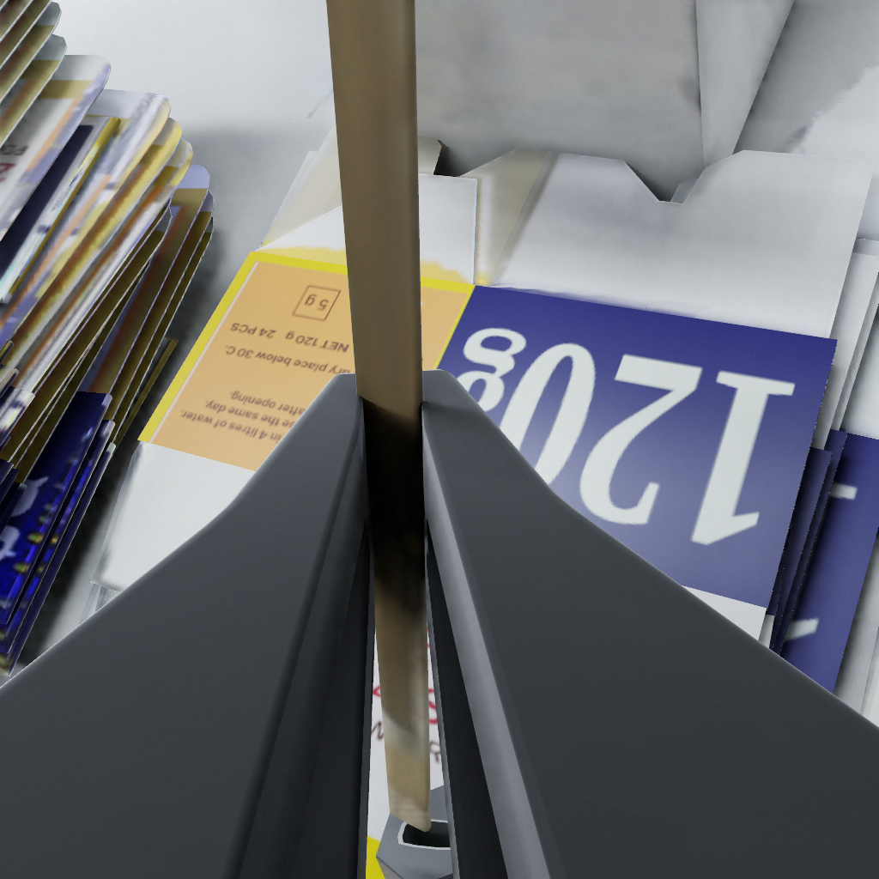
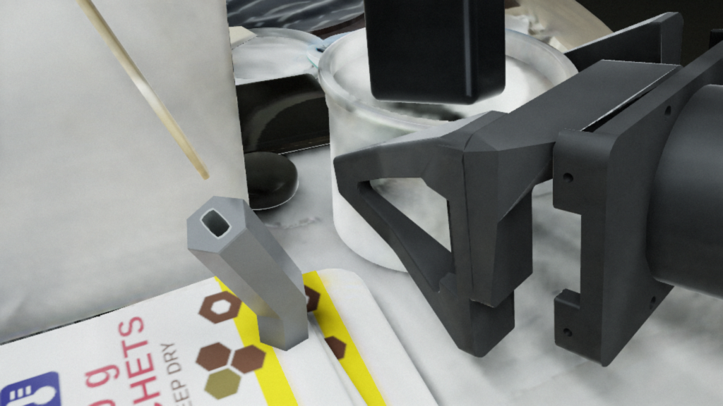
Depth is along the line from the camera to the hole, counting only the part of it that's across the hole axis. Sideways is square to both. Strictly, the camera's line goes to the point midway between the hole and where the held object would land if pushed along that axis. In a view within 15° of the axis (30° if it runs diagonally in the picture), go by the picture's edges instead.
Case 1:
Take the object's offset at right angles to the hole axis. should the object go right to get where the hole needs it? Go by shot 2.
no
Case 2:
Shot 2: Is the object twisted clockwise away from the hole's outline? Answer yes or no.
Yes
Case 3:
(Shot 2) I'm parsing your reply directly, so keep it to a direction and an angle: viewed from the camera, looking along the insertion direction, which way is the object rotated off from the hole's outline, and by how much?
clockwise 15°
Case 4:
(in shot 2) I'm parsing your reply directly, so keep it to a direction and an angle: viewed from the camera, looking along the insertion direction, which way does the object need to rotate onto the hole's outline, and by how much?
counterclockwise 15°
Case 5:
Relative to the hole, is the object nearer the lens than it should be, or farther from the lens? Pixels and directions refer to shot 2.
Farther
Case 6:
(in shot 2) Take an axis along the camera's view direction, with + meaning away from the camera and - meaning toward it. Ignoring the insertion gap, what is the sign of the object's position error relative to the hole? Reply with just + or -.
+
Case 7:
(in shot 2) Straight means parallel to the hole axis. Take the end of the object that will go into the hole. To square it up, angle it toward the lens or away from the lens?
Away from the lens
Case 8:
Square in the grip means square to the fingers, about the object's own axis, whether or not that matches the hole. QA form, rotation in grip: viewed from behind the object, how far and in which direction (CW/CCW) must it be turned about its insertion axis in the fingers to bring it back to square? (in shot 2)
32° CCW
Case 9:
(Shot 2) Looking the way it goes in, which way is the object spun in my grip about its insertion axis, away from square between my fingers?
Clockwise
